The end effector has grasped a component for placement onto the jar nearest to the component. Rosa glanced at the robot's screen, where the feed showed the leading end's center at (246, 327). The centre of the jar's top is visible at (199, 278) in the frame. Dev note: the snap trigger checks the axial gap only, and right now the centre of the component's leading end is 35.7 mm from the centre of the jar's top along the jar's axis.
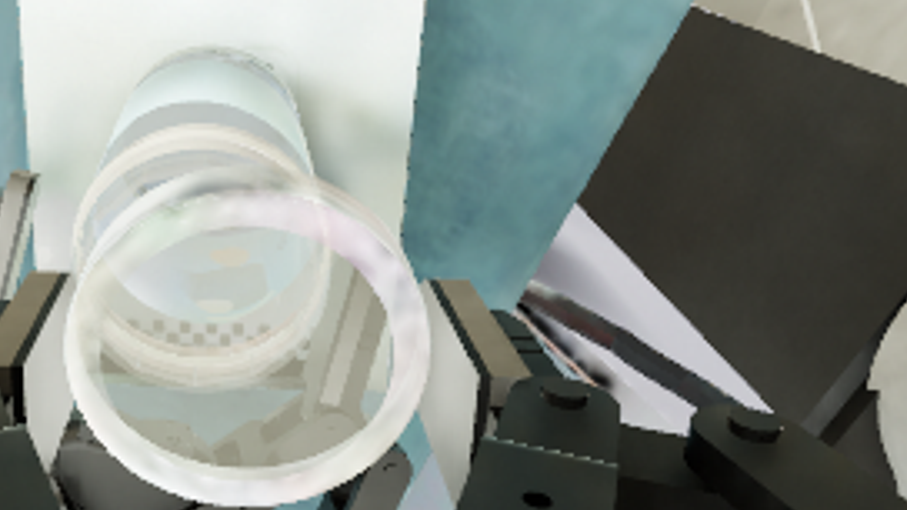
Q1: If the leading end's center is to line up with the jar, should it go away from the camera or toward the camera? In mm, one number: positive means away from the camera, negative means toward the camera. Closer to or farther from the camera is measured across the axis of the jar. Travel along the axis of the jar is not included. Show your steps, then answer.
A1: Leading end at (246, 327), jar at (199, 278)
Gap along the axis ≈ 35.7 mm
Pushed straight on, it lands at (242, 239)
Its miss has a component of 39.5 px toward the camera
Scale that way ≈ 4.58 px/mm
Offset = 39.5 / 4.58 = 8.6 mm
Answer: 8.6

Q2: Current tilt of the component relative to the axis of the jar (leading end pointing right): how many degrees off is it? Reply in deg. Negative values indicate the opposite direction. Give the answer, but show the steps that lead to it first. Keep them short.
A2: Leading end at (246, 327)
10 mm back along its center line: (247, 359)
If it were straight, that would be at (247, 359)
The difference has a component of 0.5 px left
At about 6.59 px/mm, that's 0.5 / 6.59 = 0.1 mm
Its tail end leans asin(0.1 / 10) = 1° that way, so its leading end points right
Answer: 1
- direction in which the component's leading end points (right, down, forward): [0.02, -0.39, 0.92]
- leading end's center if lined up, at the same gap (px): (193, 372)
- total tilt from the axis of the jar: 0 degrees
